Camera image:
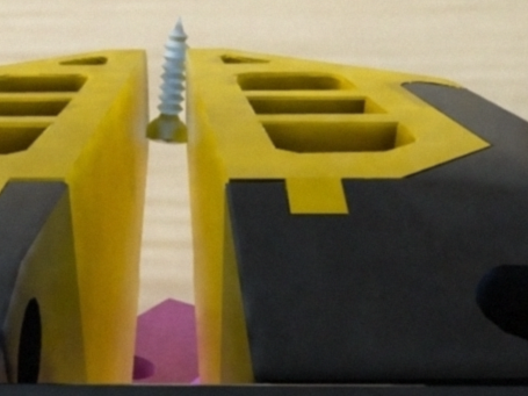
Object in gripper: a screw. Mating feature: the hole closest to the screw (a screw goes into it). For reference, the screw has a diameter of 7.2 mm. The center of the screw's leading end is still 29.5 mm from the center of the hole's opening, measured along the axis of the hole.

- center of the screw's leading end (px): (166, 141)
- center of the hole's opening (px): (126, 366)
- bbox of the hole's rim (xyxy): [97, 353, 156, 379]
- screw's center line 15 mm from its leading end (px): (178, 27)
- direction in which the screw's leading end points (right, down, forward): [-0.11, 0.98, 0.17]
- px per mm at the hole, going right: 7.6
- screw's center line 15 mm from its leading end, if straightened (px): (180, 27)
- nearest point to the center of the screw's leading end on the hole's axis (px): (153, 146)
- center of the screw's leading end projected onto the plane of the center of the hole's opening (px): (139, 353)

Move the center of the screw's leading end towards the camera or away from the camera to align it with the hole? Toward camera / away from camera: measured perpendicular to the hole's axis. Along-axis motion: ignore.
towards

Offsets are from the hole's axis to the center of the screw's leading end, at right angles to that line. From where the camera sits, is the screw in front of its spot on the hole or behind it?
behind
